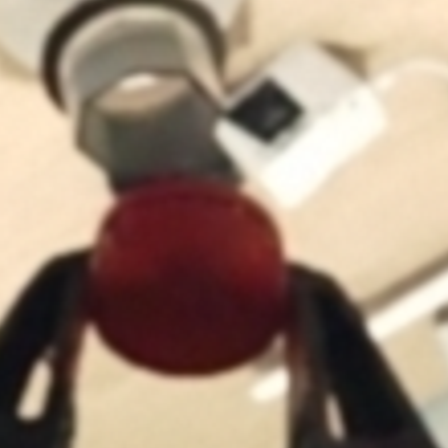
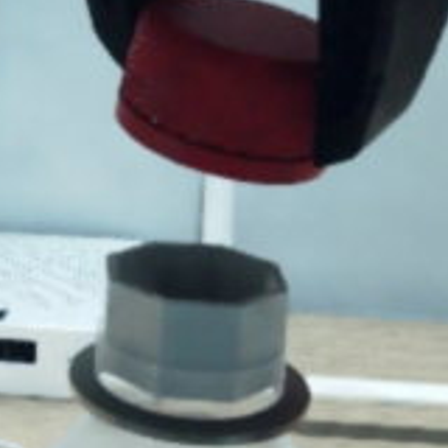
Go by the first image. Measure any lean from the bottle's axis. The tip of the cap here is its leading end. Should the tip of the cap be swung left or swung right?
It should be swung left.

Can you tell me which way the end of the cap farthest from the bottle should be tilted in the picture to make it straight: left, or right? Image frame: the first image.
Right

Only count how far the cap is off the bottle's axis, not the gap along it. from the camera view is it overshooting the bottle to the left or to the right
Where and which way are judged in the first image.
to the right

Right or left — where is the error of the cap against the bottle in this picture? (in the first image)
Right

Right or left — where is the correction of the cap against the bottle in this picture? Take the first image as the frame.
Left

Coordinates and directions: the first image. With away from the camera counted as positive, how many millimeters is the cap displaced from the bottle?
11.8 mm

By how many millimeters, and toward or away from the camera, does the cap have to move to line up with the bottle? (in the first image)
11.8 mm toward the camera.

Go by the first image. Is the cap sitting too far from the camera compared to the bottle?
Yes

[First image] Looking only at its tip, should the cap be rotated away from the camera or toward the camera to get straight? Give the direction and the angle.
Toward the camera, 4°

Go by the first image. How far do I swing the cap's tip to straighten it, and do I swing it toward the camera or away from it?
4°, toward the camera
